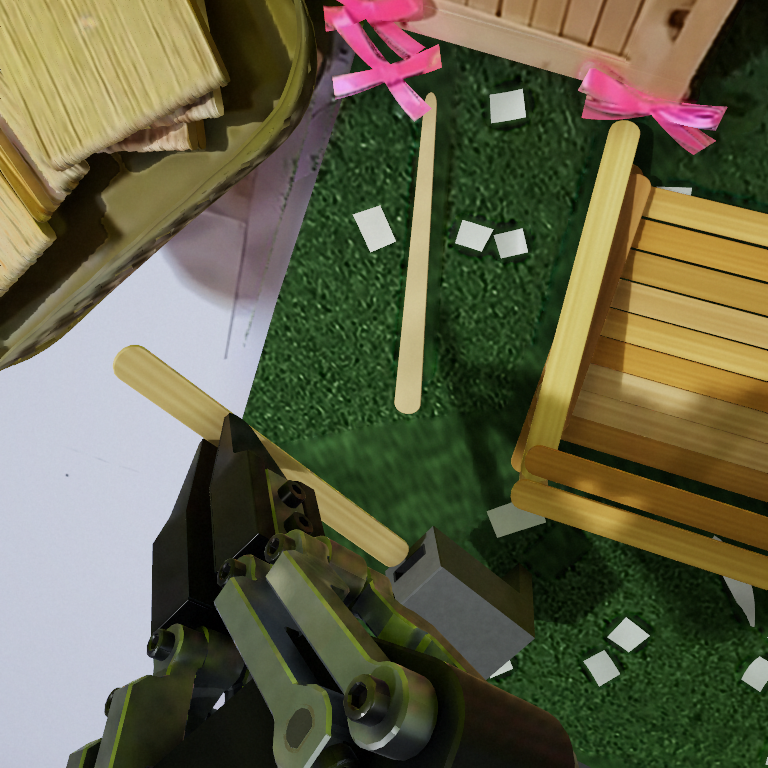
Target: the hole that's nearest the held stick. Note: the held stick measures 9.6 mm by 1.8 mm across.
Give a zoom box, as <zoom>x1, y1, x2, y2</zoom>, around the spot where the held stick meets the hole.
<zoom>330, 490, 460, 620</zoom>
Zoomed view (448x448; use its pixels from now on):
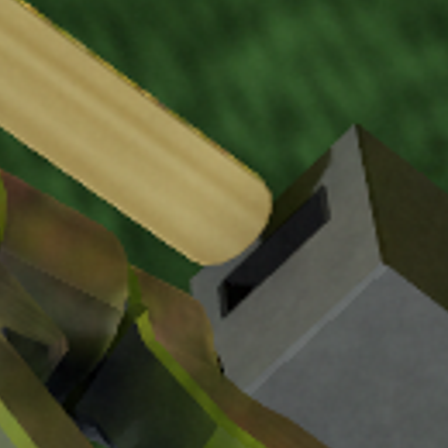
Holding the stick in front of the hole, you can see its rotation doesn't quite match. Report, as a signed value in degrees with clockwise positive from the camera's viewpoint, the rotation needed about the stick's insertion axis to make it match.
+13 degrees
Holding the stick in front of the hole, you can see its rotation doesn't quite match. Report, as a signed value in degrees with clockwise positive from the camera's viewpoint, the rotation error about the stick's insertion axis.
-13 degrees
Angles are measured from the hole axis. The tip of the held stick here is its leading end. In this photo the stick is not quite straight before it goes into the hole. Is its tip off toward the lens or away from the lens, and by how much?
Away from the lens, 16°
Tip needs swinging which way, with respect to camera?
Toward the camera.
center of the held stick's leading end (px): (251, 236)
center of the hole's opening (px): (273, 252)
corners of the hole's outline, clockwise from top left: (224, 280), (319, 191), (324, 222), (227, 313)
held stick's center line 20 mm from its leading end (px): (110, 134)
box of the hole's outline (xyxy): [224, 191, 324, 313]
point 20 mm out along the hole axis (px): (110, 128)
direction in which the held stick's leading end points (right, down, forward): [0.63, 0.57, 0.53]
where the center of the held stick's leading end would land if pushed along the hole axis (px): (271, 251)
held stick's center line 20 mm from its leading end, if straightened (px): (88, 112)
